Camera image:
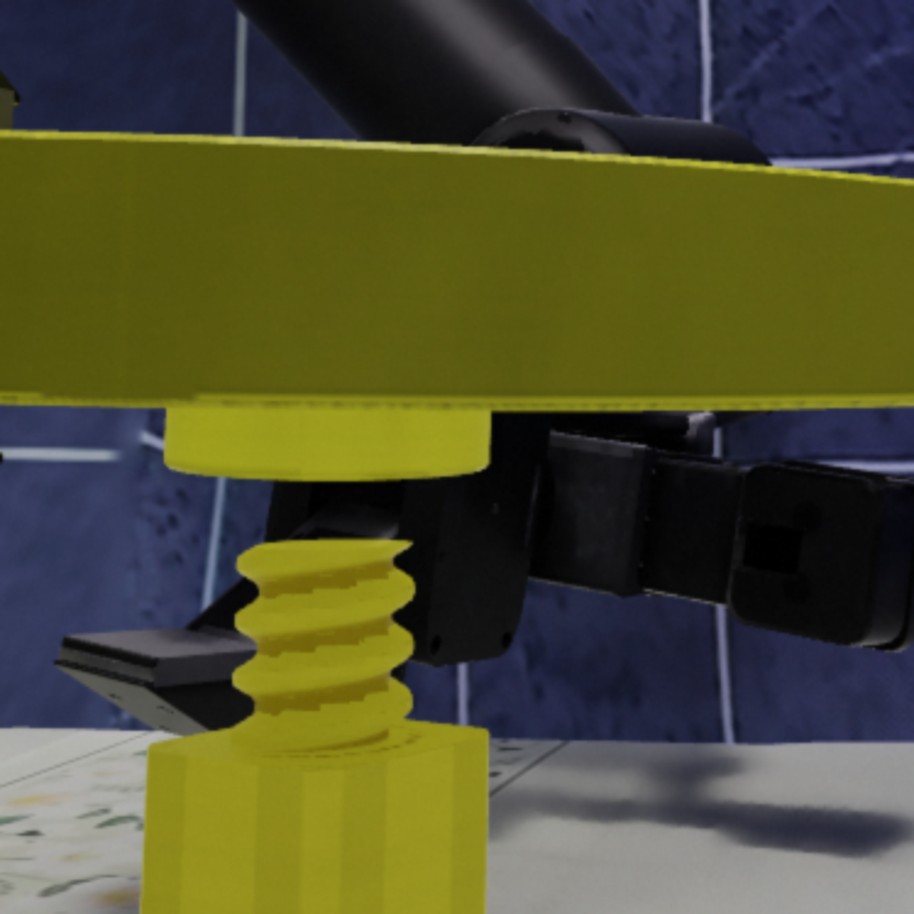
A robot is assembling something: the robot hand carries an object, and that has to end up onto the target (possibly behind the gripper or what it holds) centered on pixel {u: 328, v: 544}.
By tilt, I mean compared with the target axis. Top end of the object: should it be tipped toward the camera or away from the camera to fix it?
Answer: away
